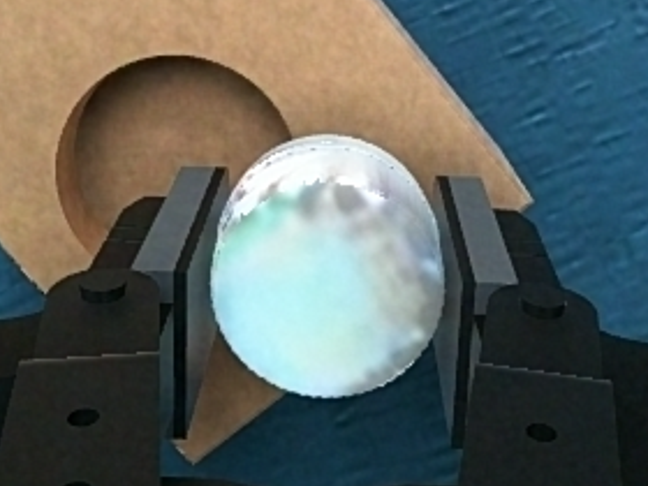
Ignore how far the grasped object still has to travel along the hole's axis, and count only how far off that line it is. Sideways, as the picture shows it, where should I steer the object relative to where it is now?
Further left
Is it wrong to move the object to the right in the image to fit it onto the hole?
Yes
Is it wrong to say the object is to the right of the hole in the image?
No
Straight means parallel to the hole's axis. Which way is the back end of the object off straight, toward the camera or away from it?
Away from the camera, by 3°.
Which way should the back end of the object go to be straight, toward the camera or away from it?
Toward the camera, by 3°.
